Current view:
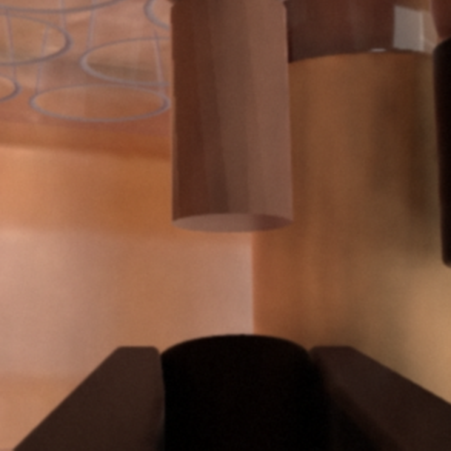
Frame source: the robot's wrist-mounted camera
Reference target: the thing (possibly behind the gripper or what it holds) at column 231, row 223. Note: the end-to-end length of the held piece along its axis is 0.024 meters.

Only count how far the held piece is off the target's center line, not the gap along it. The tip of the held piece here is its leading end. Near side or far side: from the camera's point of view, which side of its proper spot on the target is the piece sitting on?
Far side
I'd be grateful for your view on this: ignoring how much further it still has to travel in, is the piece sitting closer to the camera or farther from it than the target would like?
farther
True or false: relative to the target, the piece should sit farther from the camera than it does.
False
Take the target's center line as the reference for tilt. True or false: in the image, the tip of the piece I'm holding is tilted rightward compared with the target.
False
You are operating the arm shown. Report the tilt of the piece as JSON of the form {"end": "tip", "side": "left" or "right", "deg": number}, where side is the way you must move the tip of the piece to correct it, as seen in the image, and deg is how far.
{"end": "tip", "side": "right", "deg": 2}
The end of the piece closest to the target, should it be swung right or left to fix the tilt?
It should be swung right.
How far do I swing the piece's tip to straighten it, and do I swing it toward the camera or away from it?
14°, toward the camera
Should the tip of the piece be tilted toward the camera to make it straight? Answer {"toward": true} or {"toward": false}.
{"toward": true}
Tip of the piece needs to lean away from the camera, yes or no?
No
